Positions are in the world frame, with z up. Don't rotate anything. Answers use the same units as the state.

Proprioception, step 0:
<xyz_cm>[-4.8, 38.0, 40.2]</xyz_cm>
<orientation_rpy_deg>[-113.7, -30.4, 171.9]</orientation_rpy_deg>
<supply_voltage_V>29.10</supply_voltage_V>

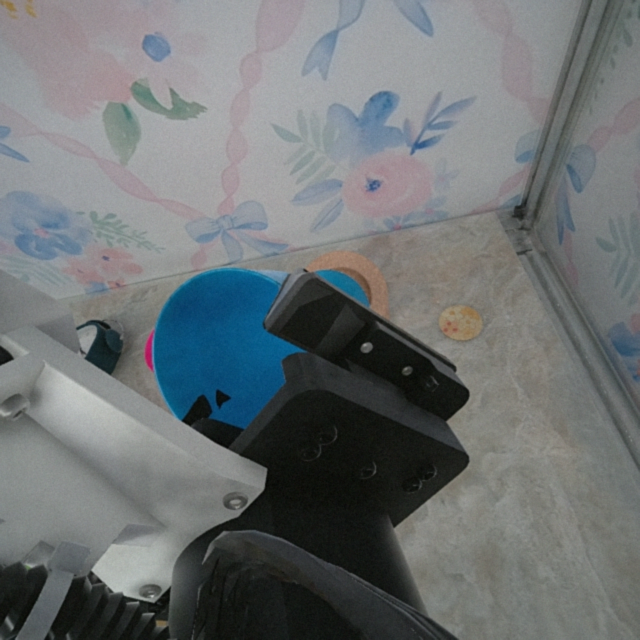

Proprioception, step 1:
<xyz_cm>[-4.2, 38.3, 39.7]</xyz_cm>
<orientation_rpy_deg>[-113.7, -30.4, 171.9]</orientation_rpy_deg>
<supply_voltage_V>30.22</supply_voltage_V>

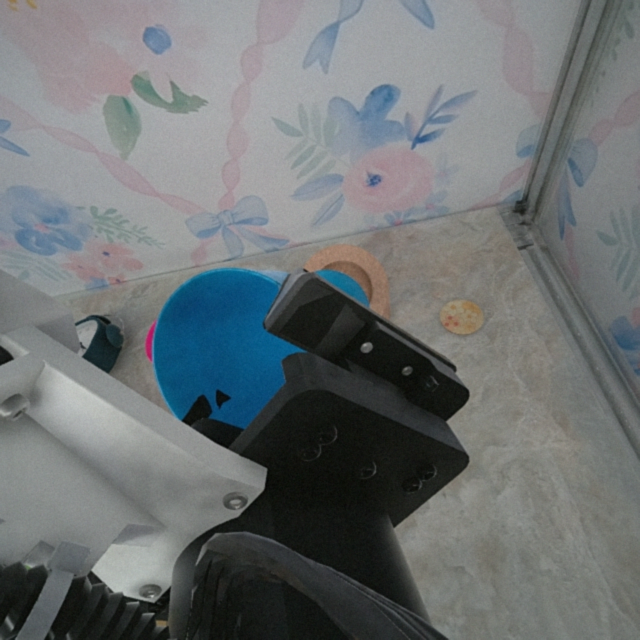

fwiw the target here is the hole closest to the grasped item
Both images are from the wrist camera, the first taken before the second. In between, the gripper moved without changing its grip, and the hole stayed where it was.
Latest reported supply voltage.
30.22 V
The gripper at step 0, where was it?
[-4.8, 38.0, 40.2]
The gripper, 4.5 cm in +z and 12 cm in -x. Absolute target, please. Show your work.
Now at [-4.2, 38.3, 39.7]
Move by [-12.0, 0.0, 4.5]
x: -4.2 - 12.0 = -16.2
y: 38.3 + 0.0 = 38.3
z: 39.7 + 4.5 = 44.2
Answer: [-16.2, 38.3, 44.2]
